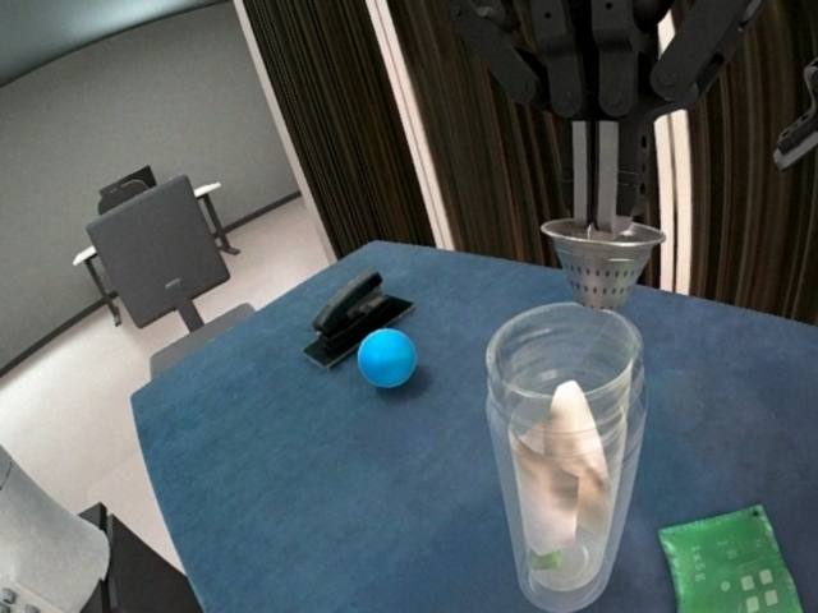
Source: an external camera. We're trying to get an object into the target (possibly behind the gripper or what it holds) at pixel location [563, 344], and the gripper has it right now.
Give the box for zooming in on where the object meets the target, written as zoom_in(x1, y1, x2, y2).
zoom_in(470, 190, 780, 500)
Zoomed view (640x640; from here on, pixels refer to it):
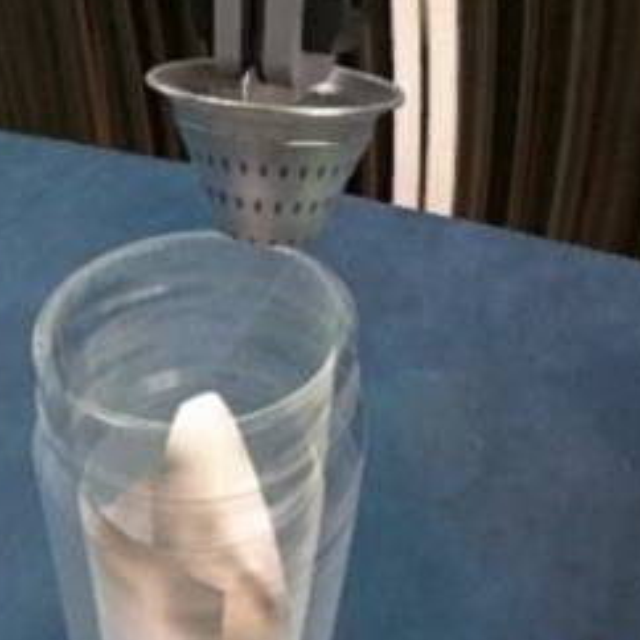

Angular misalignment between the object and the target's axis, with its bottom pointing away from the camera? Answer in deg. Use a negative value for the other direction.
-12

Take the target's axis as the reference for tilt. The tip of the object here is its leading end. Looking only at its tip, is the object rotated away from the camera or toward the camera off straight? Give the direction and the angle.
Toward the camera, 12°

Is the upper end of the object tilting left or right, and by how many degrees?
Right, 8 degrees

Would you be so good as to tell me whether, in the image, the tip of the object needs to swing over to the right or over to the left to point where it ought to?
It needs to swing 8° over to the right.

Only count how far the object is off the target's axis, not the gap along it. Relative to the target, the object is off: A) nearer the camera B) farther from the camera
B

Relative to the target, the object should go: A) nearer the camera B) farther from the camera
A

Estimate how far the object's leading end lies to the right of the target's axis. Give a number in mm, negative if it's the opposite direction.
13.6

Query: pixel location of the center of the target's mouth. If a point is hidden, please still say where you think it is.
x=193, y=317

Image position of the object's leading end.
x=266, y=226

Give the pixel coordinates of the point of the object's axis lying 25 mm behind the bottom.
x=275, y=91

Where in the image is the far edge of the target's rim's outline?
x=194, y=237

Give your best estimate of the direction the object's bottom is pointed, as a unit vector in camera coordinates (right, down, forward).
[0.07, 0.93, 0.36]

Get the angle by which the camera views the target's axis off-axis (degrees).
52°

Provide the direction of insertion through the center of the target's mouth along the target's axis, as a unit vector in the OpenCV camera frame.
[0.26, 0.84, 0.48]

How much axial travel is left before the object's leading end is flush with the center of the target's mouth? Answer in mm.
3.0 mm

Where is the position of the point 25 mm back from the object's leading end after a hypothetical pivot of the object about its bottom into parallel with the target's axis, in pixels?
x=258, y=101
